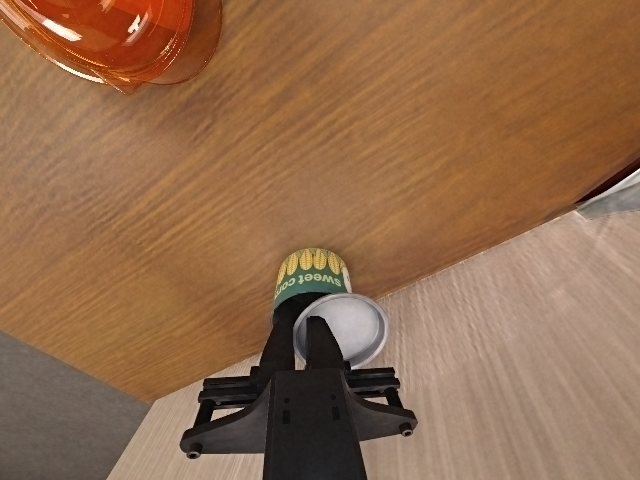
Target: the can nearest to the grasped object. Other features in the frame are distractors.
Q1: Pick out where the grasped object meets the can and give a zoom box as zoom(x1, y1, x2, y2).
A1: zoom(200, 220, 460, 480)
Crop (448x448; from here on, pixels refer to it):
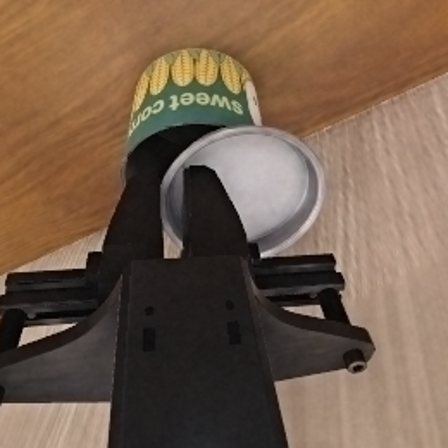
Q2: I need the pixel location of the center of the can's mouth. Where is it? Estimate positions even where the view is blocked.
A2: (196, 176)
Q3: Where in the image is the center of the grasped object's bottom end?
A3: (239, 185)
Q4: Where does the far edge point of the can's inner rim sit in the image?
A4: (201, 222)
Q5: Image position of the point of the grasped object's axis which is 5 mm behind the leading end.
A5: (242, 194)
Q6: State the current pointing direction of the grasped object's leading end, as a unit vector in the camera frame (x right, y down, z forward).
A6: [-0.12, -0.35, 0.93]
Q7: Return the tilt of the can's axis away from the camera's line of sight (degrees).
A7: 49.2 degrees
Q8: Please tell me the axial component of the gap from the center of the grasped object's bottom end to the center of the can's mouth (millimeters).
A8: 9.1 mm
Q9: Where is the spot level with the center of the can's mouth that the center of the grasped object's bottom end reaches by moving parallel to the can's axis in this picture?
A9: (237, 168)
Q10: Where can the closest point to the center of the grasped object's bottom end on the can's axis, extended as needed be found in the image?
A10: (196, 194)
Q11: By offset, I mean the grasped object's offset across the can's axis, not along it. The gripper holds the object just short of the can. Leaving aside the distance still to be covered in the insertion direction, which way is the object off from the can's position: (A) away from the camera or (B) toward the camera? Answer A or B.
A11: B
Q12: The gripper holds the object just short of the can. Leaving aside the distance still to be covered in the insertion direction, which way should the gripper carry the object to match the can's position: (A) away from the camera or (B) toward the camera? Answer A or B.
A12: A
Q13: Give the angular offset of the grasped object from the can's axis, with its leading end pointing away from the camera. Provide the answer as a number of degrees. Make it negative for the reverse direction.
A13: 9.5
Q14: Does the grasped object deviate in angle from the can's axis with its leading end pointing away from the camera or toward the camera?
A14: away
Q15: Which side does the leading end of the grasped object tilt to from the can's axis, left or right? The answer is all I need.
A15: left
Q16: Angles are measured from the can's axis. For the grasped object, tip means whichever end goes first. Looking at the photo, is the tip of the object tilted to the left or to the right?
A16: To the left.
